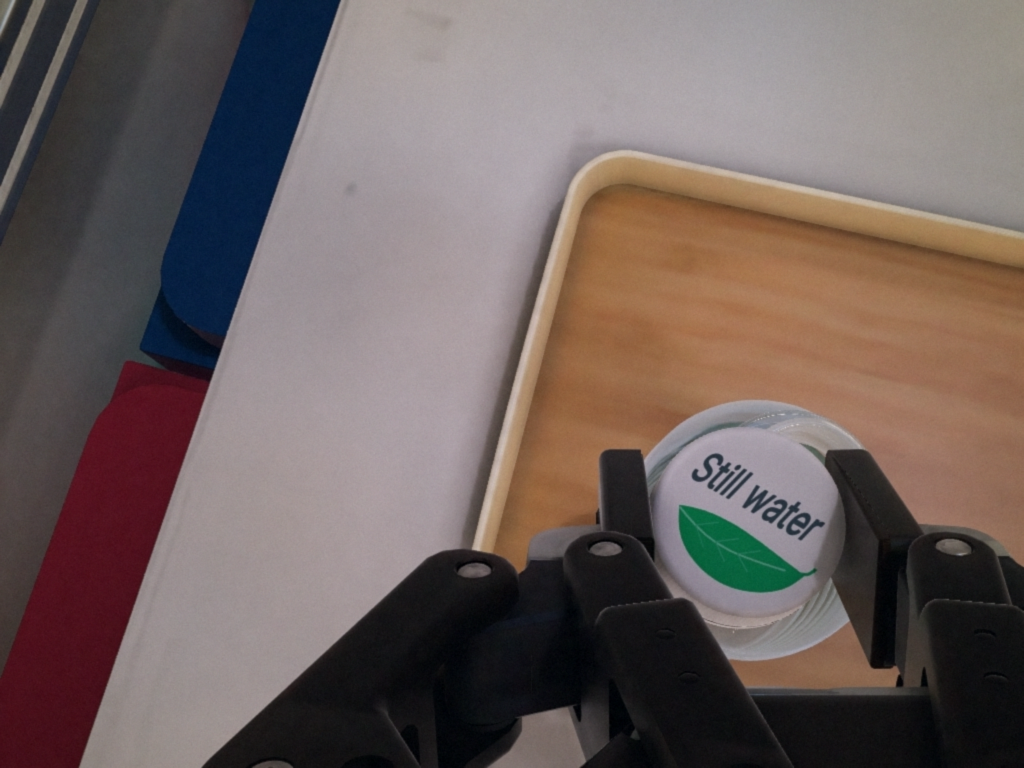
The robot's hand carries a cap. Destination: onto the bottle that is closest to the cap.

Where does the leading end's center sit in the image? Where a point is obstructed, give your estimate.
(736, 533)

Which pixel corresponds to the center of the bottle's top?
(808, 484)

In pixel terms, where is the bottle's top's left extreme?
(738, 484)

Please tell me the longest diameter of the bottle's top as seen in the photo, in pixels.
142 px

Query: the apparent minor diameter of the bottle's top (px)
133 px

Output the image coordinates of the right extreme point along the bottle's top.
(878, 483)

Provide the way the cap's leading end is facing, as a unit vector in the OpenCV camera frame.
[0.05, 0.28, 0.96]

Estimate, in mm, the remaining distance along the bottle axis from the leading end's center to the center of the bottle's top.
Unclear when looking along the axis: probably 0 to 19 mm. A look from the side would help.

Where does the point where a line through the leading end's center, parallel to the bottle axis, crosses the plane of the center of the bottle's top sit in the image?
(729, 539)

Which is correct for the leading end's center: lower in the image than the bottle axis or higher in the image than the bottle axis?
lower

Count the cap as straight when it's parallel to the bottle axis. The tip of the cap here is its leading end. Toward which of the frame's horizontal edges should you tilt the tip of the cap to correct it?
Toward the top edge

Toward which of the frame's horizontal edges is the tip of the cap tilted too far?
Toward the bottom edge
